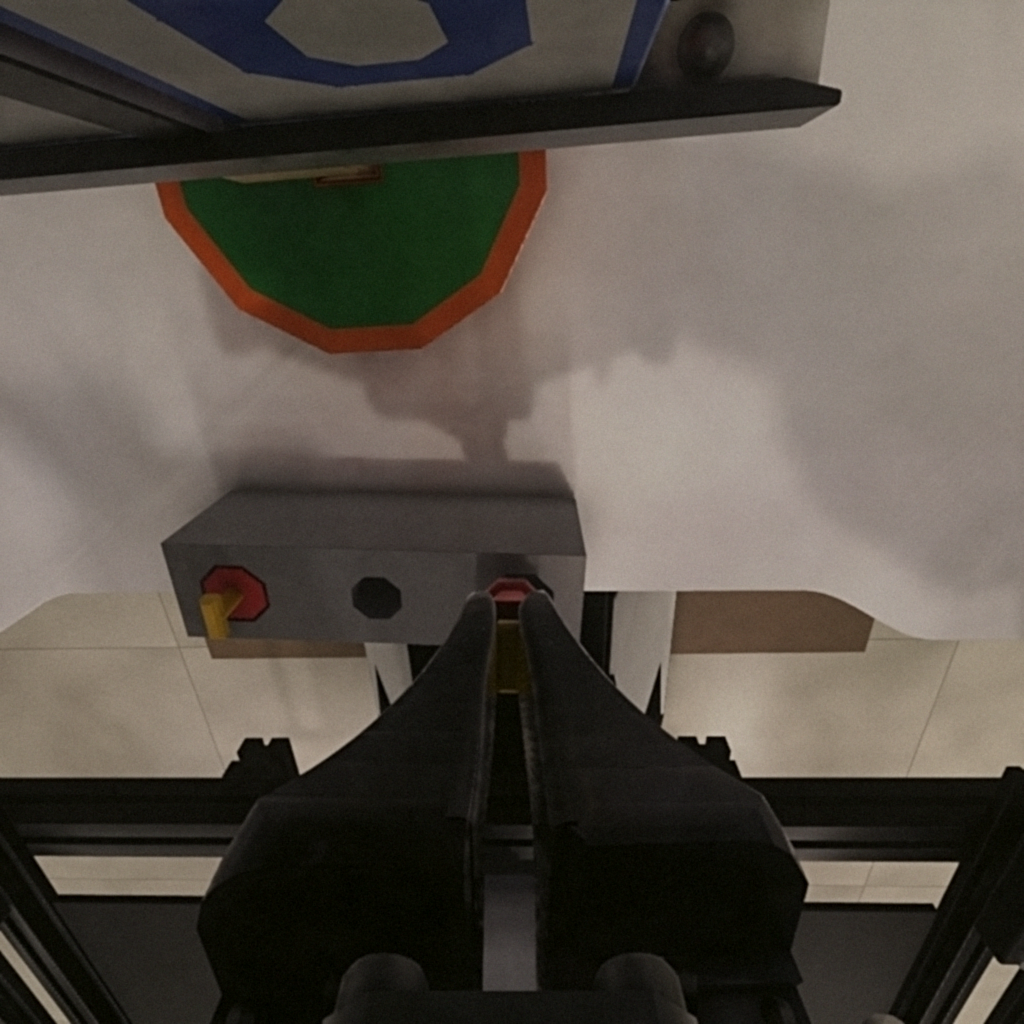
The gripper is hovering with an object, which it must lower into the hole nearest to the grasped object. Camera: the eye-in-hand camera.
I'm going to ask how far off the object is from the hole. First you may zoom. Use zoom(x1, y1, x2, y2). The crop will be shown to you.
zoom(340, 460, 750, 870)
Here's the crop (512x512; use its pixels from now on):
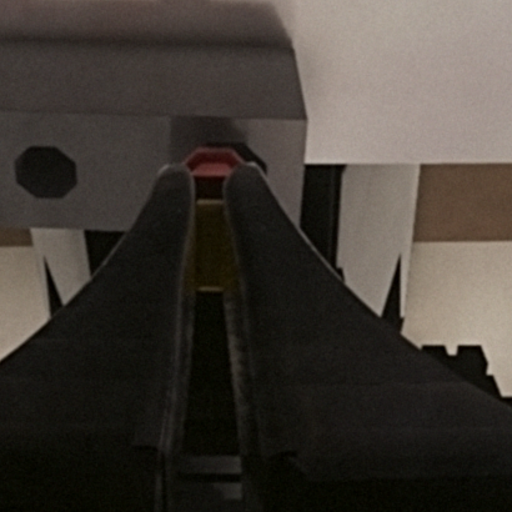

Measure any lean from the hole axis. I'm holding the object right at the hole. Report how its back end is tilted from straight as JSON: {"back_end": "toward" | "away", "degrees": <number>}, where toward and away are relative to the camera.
{"back_end": "toward", "degrees": 24}

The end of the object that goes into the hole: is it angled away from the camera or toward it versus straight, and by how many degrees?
Away from the camera, 24°

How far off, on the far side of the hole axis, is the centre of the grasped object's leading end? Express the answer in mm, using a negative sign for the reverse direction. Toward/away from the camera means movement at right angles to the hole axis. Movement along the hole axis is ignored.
-2

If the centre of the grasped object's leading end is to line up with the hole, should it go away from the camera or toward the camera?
Away
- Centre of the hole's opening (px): x=224, y=178
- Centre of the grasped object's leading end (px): x=214, y=185
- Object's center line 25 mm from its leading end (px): x=212, y=208
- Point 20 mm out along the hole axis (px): x=223, y=228
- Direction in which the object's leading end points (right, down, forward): [0.01, -0.01, 1.00]
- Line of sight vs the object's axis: 11°
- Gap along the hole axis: 6 mm
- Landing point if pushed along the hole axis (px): x=214, y=171
